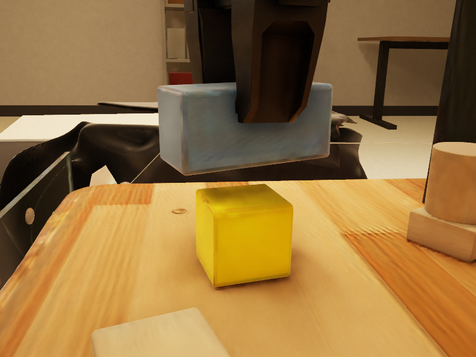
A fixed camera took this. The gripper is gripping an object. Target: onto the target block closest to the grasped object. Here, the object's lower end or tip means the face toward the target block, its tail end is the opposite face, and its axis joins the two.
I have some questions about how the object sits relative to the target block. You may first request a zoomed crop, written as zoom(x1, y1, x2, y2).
zoom(140, 60, 360, 280)
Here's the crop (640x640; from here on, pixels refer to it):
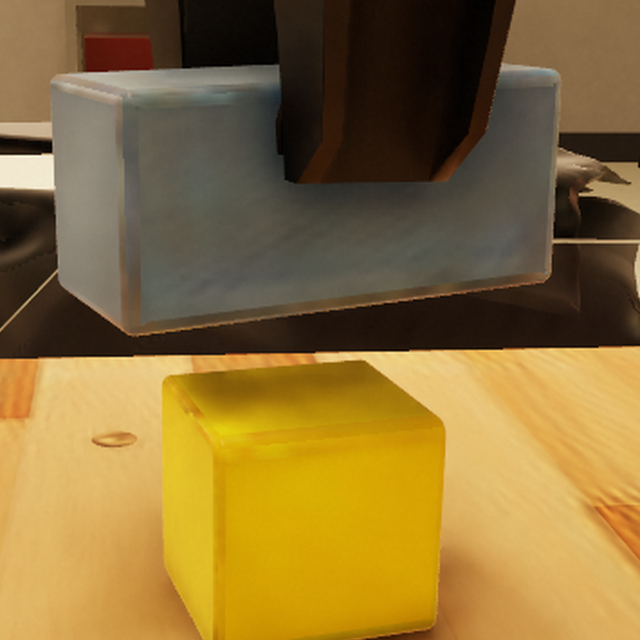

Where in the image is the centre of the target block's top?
(297, 394)

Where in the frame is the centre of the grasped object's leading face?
(305, 286)

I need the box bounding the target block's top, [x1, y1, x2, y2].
[158, 355, 451, 443]

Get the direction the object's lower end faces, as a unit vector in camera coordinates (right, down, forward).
[0.01, 0.96, 0.28]

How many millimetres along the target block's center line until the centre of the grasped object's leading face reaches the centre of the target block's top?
13 mm

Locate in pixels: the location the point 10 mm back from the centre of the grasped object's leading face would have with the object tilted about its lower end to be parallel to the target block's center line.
(307, 212)

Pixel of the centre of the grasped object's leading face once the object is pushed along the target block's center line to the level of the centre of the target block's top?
(303, 375)

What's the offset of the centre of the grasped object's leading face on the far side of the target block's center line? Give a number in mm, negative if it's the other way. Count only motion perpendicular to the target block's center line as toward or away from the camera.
+9

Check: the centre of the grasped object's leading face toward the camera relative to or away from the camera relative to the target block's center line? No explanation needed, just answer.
Away

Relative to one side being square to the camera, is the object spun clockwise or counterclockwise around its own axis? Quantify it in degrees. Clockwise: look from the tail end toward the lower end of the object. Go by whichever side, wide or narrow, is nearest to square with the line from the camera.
27° counterclockwise

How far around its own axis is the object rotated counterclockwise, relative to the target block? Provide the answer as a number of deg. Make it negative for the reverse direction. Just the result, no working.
+8

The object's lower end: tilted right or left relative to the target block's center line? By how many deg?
1° right

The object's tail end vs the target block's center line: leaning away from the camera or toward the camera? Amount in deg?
0°
